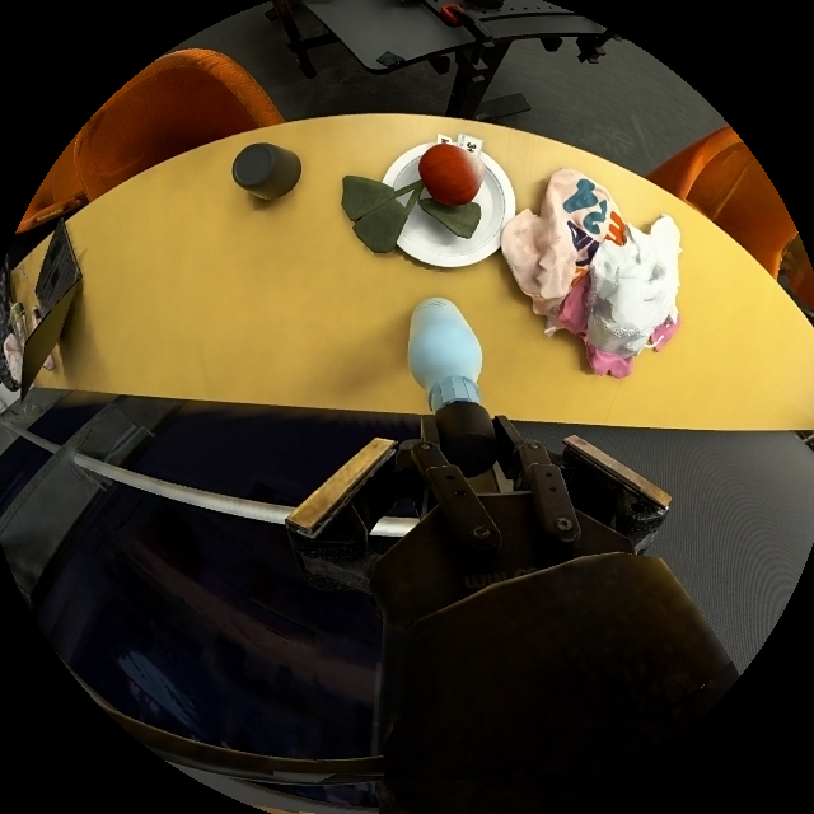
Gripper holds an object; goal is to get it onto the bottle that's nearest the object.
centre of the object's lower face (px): [460, 425]
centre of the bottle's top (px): [459, 420]
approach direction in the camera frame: [0.02, -0.52, 0.86]
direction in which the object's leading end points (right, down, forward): [0.01, -0.61, 0.80]
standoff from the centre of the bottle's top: 3.7 mm
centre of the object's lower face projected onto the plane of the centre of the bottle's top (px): [460, 422]
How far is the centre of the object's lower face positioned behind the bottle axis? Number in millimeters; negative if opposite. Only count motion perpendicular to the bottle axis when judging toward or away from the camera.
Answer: 1.8
